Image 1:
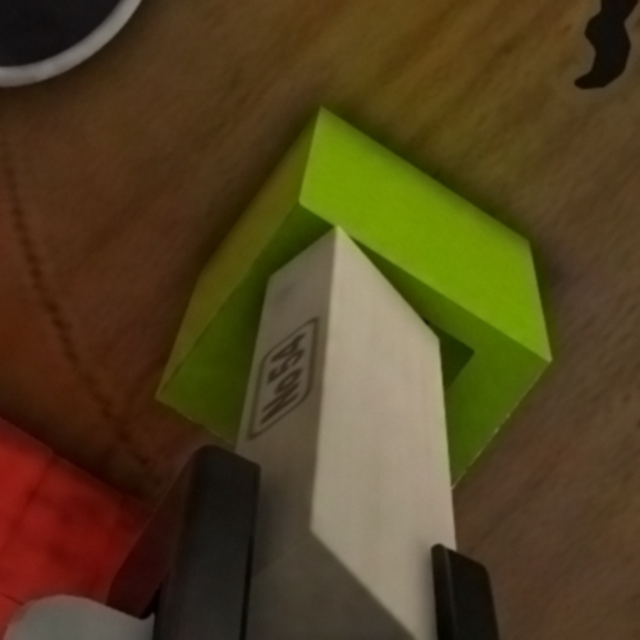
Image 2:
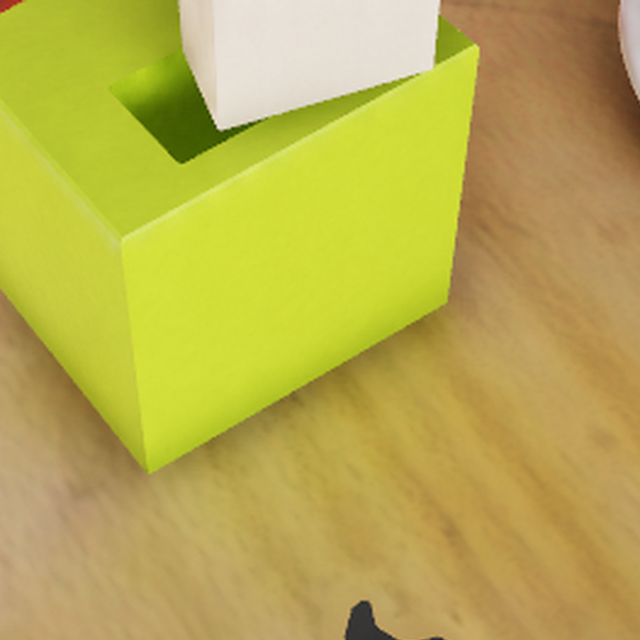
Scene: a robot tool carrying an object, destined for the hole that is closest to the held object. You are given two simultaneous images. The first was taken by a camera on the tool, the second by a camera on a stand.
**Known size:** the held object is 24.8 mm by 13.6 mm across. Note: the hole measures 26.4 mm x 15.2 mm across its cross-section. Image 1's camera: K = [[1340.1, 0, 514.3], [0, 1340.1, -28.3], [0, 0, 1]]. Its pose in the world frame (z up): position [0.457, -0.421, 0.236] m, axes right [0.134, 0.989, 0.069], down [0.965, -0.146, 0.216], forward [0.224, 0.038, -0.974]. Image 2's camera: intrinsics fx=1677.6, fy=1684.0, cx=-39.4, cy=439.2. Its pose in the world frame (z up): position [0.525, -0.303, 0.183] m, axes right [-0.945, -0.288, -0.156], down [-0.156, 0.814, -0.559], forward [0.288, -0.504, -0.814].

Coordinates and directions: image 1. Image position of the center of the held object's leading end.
[354, 308]

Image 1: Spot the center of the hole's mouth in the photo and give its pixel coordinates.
[378, 345]

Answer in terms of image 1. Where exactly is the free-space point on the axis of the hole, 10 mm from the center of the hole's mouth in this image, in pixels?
[375, 378]

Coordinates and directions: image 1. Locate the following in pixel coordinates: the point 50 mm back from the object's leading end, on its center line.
[345, 504]

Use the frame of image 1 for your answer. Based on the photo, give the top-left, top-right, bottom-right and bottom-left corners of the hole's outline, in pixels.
[334, 262], [476, 351], [419, 425], [278, 339]

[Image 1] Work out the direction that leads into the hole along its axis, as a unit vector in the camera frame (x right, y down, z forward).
[-0.07, -0.22, 0.97]

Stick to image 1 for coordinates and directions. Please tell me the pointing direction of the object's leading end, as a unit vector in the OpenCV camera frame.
[-0.09, -0.21, 0.97]

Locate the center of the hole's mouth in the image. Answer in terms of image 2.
[240, 73]

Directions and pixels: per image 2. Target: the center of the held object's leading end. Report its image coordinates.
[305, 60]

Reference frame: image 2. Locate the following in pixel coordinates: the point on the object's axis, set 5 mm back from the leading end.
[305, 27]

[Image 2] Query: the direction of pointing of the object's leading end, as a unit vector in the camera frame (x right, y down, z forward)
[0.16, 0.54, 0.83]

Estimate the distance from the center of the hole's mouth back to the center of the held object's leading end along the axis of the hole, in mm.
0.5 mm

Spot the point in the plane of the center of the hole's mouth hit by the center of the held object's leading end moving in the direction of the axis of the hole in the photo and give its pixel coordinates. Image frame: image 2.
[305, 63]

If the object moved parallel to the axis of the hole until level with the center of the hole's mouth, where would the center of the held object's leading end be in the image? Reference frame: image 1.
[354, 307]

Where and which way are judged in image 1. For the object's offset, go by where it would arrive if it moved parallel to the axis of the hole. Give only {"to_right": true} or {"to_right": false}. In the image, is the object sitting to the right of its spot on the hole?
{"to_right": false}

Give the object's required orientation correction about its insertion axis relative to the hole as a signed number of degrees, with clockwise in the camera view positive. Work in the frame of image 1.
-16.5°

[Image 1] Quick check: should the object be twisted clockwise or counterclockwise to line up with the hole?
counterclockwise

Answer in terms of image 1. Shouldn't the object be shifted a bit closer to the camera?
No

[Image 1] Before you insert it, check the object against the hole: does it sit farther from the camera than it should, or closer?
Closer

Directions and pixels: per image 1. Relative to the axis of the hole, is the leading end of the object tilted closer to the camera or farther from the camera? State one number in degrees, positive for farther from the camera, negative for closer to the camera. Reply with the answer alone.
0.3

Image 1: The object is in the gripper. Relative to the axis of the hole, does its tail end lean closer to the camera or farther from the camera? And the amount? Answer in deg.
closer, 0.3°

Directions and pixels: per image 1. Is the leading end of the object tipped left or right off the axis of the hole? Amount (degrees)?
left, 1.4°

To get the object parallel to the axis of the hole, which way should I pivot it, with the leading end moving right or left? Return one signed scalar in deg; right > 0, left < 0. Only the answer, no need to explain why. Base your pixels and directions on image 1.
1.4

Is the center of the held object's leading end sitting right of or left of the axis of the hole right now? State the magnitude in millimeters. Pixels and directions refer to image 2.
right, 7.2 mm

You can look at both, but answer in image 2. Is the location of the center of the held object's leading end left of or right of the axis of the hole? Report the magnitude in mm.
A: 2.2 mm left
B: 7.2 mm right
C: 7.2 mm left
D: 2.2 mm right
B
